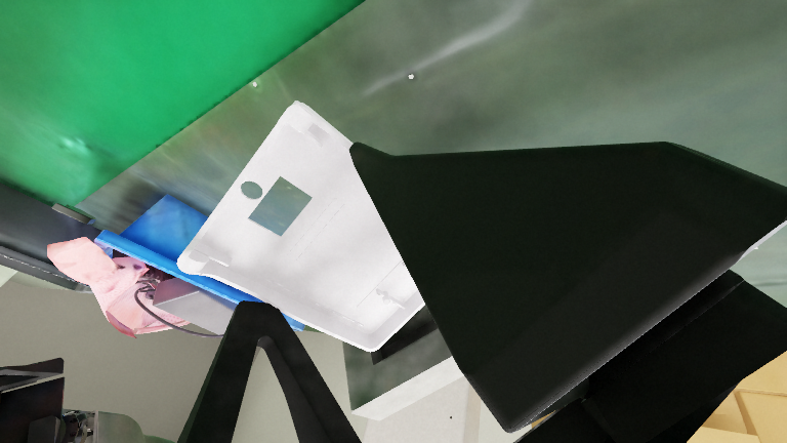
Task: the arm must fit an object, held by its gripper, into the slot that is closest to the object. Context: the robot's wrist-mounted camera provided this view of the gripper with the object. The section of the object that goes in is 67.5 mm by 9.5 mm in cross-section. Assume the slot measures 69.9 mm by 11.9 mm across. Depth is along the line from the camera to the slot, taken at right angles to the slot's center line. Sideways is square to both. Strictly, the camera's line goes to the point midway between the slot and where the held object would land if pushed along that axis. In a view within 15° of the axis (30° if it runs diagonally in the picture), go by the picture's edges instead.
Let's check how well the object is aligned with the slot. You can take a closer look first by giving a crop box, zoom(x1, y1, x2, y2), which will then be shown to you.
zoom(230, 20, 630, 420)
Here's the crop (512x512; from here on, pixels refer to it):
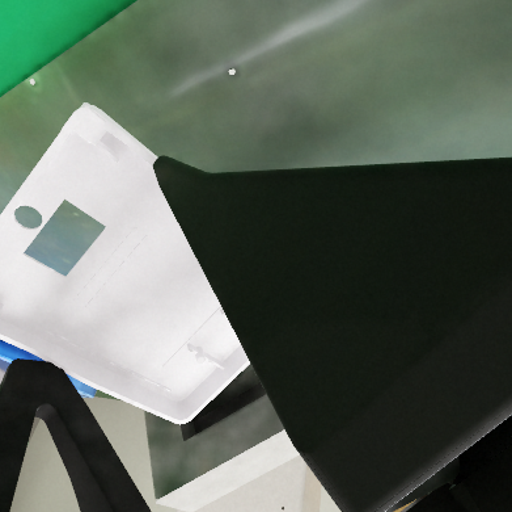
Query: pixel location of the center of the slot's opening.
[253, 384]
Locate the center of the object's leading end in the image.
[244, 356]
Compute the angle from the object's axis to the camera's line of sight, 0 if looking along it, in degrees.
51°
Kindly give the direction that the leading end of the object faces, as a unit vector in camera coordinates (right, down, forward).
[0.72, 0.53, 0.44]
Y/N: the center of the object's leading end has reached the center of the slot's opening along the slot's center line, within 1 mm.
No
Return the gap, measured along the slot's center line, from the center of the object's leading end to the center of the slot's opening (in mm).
19.8 mm
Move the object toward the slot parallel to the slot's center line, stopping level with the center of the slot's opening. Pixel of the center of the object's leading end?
[267, 377]
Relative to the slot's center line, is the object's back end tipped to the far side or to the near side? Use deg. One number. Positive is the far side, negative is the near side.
14
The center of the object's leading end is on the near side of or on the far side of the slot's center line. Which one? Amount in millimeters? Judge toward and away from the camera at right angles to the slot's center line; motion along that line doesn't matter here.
Near side, 2.9 mm
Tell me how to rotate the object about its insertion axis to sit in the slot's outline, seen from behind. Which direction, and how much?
Clockwise, 5 degrees
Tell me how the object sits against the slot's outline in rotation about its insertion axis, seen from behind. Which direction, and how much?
Counterclockwise, 5 degrees
